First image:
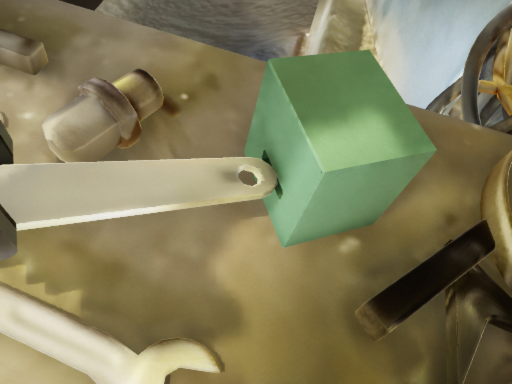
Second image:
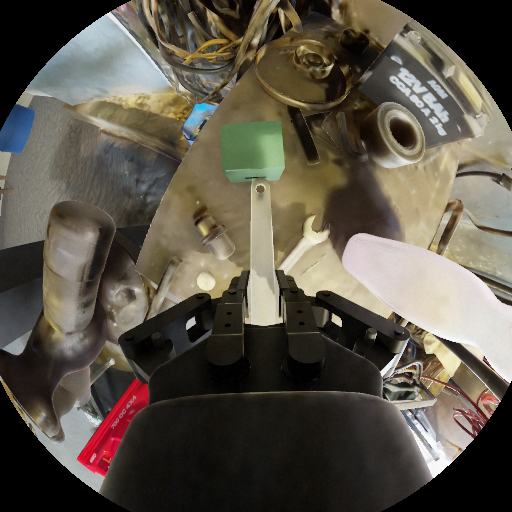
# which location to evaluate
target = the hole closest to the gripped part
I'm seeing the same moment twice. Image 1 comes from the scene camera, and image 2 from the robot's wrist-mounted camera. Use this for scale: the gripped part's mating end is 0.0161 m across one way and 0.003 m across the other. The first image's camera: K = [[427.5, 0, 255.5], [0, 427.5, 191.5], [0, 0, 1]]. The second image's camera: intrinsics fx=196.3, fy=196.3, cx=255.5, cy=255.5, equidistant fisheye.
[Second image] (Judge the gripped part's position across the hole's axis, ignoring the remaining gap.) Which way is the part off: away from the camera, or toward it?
toward

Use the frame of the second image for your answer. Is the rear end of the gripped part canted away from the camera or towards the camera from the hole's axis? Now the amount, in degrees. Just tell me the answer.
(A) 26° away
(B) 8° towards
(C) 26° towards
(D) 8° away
B

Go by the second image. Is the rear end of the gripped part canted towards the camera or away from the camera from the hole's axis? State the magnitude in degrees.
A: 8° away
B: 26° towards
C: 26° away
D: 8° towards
D

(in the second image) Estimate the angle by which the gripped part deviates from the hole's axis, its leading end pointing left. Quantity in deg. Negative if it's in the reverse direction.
-2
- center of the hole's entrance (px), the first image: x=271, y=174
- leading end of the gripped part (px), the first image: x=275, y=175
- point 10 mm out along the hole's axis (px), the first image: x=244, y=179
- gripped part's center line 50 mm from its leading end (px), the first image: x=116, y=188
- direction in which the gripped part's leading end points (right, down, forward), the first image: [0.90, -0.09, 0.43]
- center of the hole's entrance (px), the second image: x=255, y=177
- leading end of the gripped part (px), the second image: x=260, y=177
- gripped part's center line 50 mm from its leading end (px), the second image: x=261, y=238
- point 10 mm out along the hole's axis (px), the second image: x=256, y=189
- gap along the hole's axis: 1.1 mm
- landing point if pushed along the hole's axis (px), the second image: x=260, y=176
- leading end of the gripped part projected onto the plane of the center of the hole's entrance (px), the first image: x=278, y=175

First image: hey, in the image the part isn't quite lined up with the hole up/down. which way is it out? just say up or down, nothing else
down

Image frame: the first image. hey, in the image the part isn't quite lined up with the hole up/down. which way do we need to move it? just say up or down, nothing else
up
